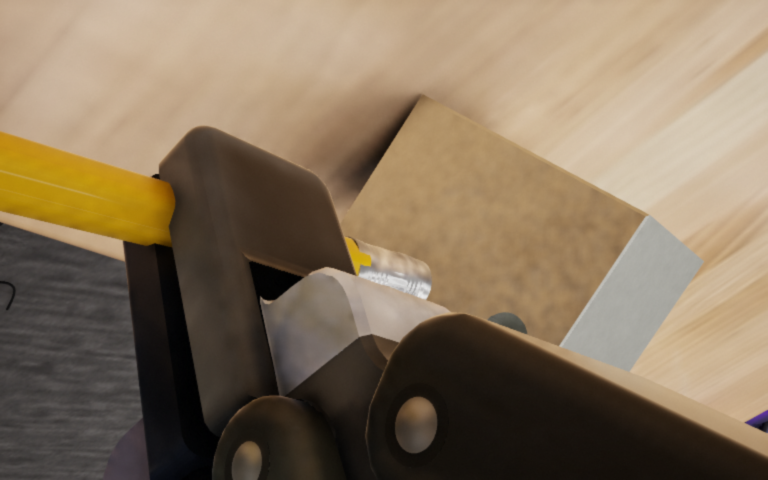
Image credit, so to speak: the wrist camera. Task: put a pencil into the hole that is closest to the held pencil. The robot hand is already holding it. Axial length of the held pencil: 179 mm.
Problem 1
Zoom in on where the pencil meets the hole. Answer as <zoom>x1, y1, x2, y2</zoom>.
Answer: <zoom>330, 160, 590, 420</zoom>
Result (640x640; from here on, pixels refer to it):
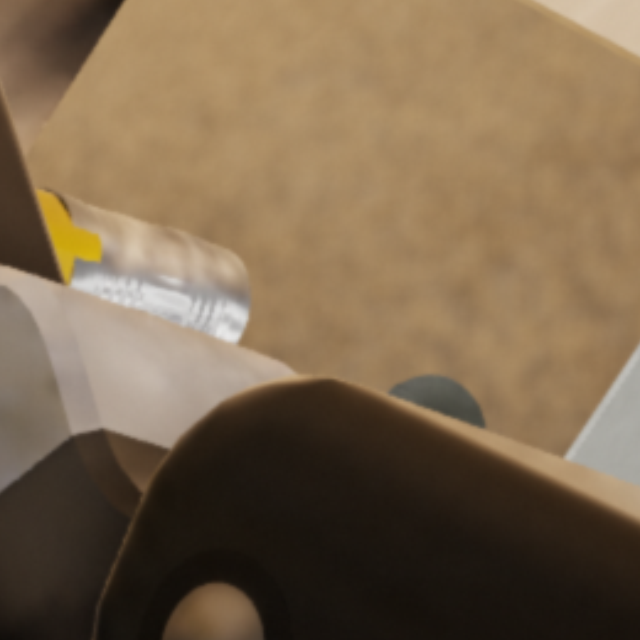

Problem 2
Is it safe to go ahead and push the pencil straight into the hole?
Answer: No. Tilt the pencil's back end 7° toward the top of the picture, pivoting on its leading end. Shift the pencil 2 mm toward the bottom of the picture and 2 mm away from the viewer. Then push it straight in.
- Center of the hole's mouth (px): (420, 445)
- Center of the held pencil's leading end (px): (205, 306)
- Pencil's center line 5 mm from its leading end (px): (151, 292)
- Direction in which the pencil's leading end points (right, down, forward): [0.66, 0.21, 0.73]
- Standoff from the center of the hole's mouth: 29 mm
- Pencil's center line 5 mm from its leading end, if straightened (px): (154, 282)
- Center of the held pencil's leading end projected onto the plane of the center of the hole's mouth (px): (452, 427)
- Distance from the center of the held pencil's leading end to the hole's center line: 3 mm
